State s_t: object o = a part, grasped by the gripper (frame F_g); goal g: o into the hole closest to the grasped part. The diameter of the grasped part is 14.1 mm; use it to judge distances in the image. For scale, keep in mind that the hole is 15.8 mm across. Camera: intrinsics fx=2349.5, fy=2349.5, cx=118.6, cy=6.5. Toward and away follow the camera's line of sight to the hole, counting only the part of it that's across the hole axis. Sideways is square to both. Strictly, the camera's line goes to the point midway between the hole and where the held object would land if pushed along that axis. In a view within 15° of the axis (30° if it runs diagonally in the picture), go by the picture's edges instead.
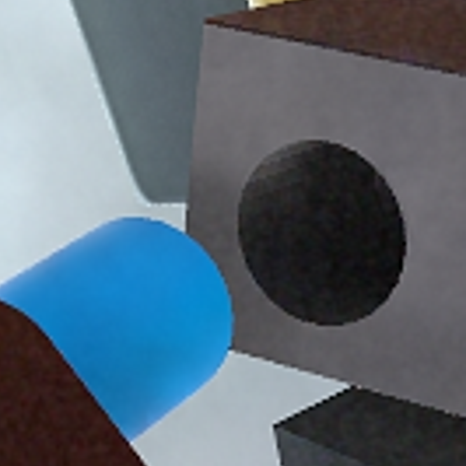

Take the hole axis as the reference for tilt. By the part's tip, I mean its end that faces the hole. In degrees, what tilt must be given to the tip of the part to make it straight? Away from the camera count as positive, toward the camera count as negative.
-2°
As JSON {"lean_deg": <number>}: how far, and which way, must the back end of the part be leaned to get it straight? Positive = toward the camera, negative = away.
{"lean_deg": -2}
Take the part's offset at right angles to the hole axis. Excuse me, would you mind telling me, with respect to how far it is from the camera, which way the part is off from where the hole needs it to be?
Too far from the camera
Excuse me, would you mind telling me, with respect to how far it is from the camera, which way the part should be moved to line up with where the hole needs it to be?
Nearer the camera
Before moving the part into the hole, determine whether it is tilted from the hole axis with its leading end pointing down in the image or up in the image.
up
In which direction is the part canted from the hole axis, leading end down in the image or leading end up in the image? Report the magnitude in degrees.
up, 6 deg
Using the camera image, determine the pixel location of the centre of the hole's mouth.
x=320, y=233
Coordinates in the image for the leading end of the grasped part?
x=151, y=304
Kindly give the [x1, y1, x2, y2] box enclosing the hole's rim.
[237, 139, 406, 325]
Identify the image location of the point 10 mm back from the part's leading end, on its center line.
x=88, y=347
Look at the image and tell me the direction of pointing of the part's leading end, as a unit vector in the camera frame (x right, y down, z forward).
[0.46, -0.20, 0.87]
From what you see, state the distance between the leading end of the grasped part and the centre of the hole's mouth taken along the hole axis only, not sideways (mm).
26.0 mm
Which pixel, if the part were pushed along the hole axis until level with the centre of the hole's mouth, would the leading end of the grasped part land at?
x=313, y=238
